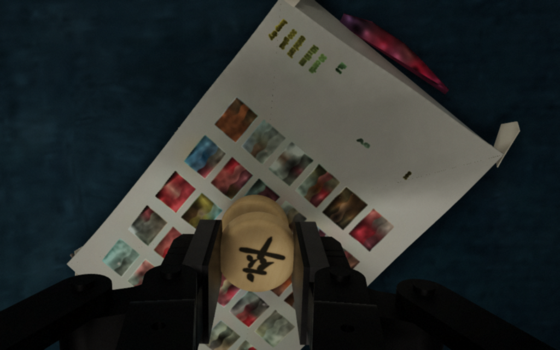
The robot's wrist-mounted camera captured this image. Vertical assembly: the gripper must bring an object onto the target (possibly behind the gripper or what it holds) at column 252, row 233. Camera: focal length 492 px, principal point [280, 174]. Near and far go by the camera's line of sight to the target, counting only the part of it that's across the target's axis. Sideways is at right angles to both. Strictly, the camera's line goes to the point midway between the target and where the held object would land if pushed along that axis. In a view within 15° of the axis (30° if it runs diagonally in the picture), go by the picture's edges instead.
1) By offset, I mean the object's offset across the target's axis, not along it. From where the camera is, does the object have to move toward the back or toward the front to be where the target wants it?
back

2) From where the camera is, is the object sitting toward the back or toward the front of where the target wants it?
front

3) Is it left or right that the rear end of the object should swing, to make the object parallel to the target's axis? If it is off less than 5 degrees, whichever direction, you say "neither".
left

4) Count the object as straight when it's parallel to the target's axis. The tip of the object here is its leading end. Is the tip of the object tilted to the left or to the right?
The tip is tilted to the left.

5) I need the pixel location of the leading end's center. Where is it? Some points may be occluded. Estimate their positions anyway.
[257, 245]

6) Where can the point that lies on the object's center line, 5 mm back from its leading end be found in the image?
[257, 252]

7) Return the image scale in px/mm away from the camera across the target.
2.5

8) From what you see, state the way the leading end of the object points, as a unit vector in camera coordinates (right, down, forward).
[-0.03, -0.31, 0.95]

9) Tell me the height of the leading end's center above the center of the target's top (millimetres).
15.9

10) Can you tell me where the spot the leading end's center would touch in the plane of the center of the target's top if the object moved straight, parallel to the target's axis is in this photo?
[265, 229]
